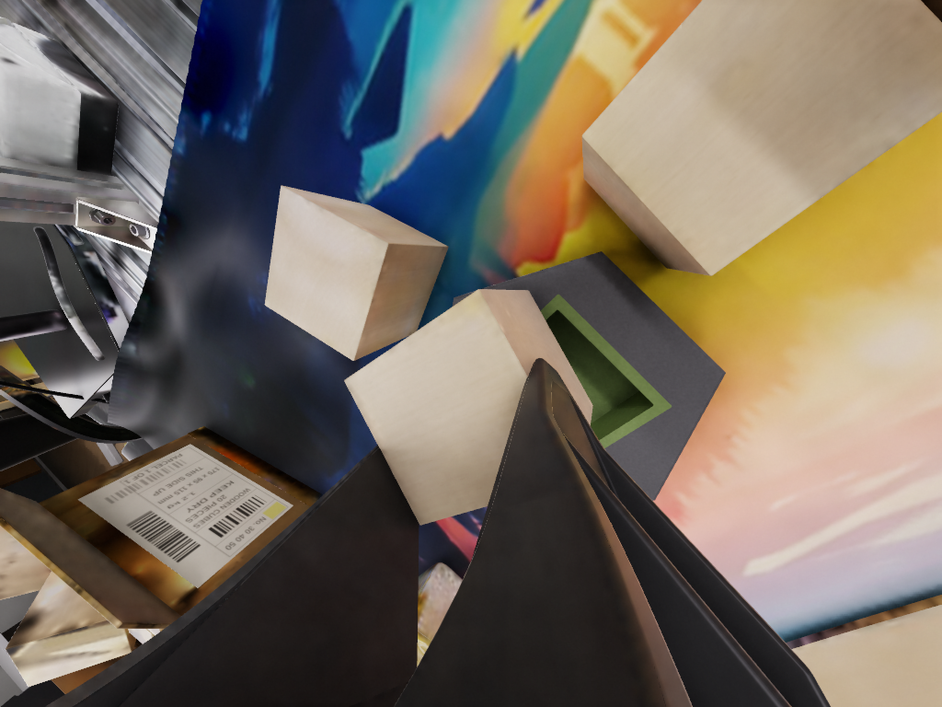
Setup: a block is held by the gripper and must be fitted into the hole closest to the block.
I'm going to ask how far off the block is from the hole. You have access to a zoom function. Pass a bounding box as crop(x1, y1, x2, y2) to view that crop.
crop(270, 100, 790, 620)
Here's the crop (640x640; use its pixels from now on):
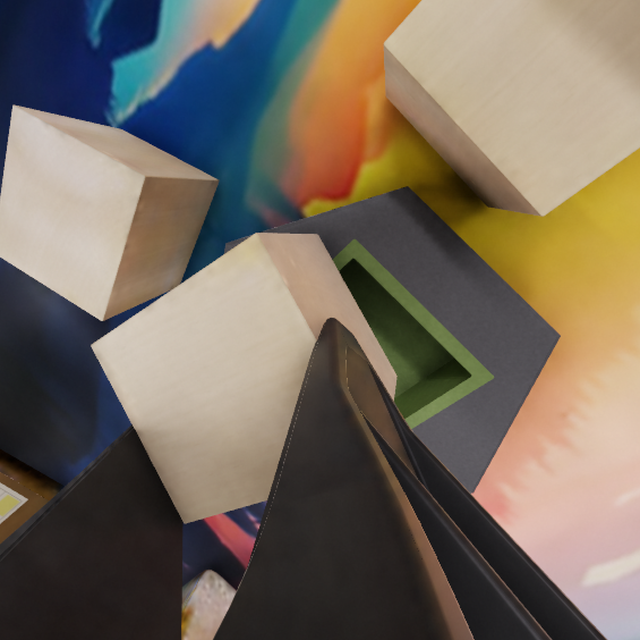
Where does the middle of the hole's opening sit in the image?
(347, 366)
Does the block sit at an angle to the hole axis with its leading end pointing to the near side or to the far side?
far side
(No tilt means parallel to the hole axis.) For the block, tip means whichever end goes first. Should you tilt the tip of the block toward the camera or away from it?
toward
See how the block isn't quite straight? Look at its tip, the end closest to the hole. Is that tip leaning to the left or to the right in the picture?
Right
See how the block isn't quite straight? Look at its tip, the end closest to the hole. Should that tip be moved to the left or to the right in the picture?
Left
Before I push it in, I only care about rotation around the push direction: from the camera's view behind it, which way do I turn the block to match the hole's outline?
Counterclockwise
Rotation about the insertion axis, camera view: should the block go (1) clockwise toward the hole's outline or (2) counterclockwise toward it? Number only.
2
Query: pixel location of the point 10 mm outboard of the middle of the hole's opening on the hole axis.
(344, 378)
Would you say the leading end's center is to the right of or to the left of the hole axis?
left
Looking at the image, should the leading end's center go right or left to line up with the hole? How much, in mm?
25.1 mm right
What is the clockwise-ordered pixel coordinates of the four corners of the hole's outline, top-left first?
(244, 359), (353, 257), (472, 375), (342, 458)
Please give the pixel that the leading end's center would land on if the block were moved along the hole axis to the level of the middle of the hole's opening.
(289, 335)
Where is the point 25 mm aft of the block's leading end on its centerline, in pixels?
(263, 358)
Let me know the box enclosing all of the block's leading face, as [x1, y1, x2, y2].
[195, 233, 397, 430]
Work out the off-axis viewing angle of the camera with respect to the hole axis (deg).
25
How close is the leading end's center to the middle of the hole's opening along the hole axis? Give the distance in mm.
4.9 mm
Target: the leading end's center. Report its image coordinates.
(286, 340)
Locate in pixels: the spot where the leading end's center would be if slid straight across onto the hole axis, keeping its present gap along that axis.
(346, 372)
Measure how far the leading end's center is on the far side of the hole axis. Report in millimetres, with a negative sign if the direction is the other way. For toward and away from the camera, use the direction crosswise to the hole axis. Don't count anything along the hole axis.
-1.9
